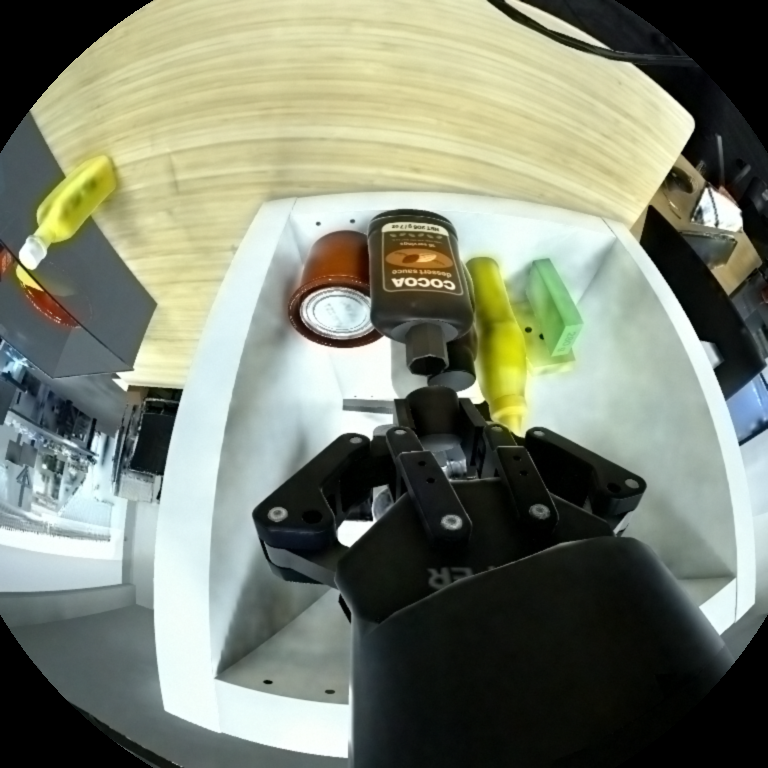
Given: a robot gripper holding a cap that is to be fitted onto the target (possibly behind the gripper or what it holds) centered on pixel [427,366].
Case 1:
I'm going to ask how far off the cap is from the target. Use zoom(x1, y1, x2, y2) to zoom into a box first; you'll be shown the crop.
zoom(360, 350, 500, 490)
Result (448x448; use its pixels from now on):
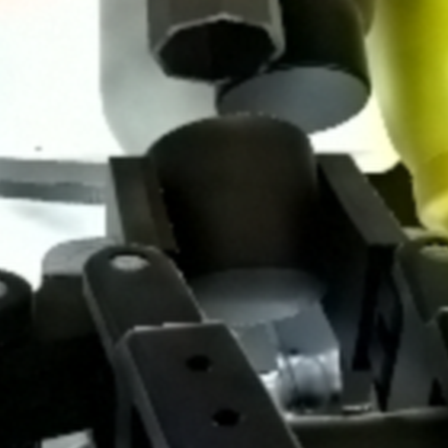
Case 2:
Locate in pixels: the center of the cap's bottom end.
(227, 157)
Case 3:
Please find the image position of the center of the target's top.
(217, 52)
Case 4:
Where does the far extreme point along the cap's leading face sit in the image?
(230, 195)
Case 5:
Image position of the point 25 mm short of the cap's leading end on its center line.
(240, 291)
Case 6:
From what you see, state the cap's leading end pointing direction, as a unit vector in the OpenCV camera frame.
[-0.02, -0.85, 0.52]
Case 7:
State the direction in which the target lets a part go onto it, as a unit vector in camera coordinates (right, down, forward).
[-0.01, -0.88, 0.47]
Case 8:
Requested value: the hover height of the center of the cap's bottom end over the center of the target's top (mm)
21.4 mm
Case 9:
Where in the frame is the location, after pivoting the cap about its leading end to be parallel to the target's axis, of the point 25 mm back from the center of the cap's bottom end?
(237, 294)
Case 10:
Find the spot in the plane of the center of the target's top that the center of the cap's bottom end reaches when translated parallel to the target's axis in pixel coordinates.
(218, 52)
